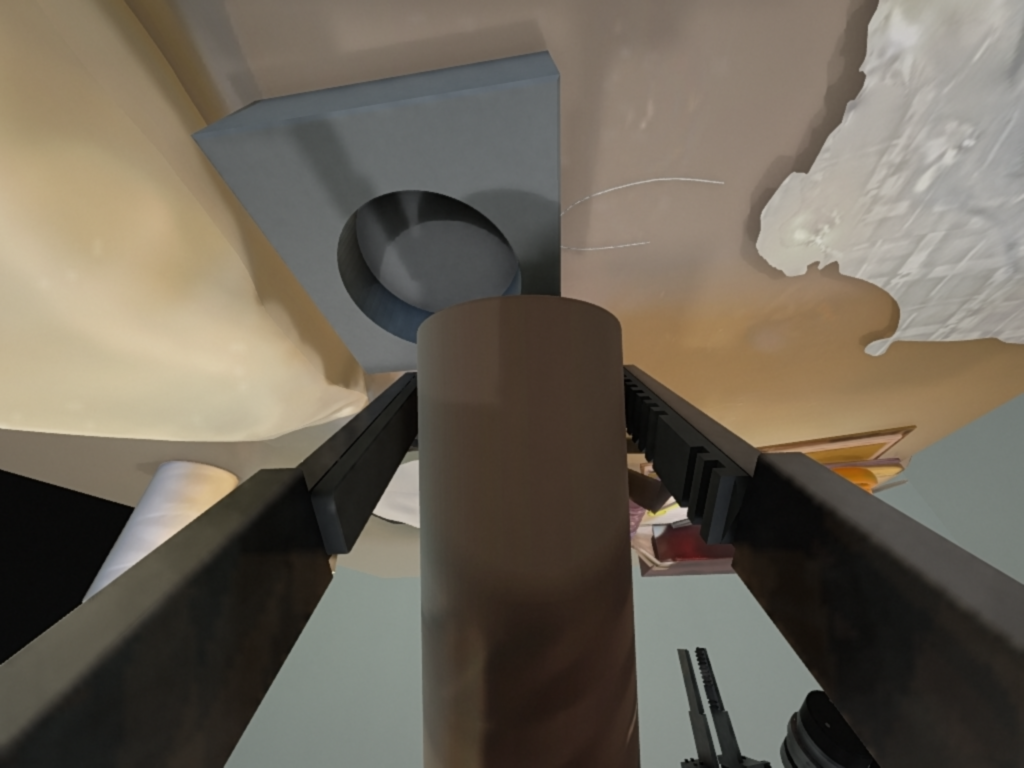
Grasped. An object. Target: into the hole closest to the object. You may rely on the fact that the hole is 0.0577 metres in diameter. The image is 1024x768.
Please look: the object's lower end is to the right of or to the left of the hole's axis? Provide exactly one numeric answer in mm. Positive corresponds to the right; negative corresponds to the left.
27
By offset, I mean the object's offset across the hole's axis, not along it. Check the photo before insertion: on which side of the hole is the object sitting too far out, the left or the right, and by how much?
The right, 27 mm
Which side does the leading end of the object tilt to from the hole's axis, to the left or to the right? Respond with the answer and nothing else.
Left
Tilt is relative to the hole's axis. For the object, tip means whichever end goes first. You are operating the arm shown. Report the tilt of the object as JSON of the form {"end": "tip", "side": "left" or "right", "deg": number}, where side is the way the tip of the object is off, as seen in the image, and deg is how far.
{"end": "tip", "side": "left", "deg": 5}
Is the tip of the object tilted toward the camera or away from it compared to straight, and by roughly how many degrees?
Toward the camera, 27°
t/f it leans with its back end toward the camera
false
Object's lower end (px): [518, 336]
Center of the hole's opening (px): [433, 285]
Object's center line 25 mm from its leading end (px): [521, 423]
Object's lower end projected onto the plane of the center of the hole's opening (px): [516, 288]
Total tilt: 28°
